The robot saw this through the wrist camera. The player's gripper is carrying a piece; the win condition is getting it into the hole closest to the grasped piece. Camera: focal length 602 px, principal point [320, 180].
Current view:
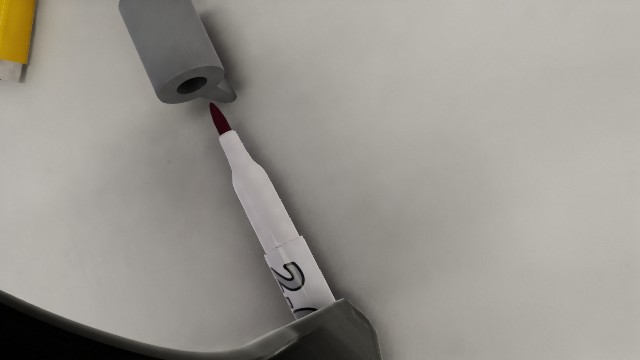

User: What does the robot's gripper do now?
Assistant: Swing the piece's rear end 2° to the left and 4° nearer to the camera, pivoting on its leading end. Move the piece 2 mm to the left. Then push it straight in.
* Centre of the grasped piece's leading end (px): [210, 102]
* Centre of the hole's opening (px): [191, 85]
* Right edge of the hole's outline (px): [207, 79]
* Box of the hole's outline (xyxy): [176, 76, 207, 94]
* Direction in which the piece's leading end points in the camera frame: [-0.46, -0.88, 0.11]
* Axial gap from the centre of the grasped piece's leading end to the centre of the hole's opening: 6 mm
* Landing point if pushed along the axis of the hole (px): [201, 82]
